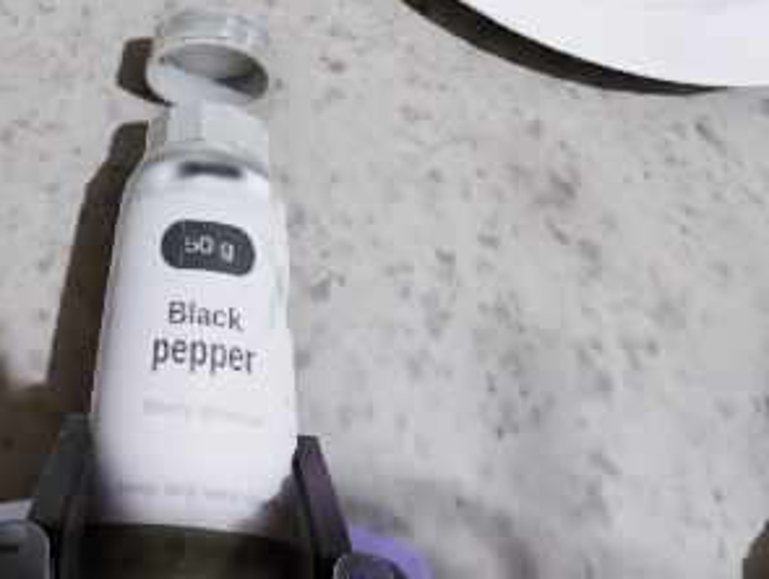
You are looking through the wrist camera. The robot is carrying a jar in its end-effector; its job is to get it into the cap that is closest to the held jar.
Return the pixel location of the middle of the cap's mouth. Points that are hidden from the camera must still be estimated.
(209, 79)
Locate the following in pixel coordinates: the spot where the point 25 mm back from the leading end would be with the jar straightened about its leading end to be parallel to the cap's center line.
(201, 221)
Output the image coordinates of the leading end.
(206, 137)
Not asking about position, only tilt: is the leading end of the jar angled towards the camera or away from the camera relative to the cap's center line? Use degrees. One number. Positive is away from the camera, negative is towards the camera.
4
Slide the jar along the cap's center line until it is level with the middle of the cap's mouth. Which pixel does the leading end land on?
(210, 79)
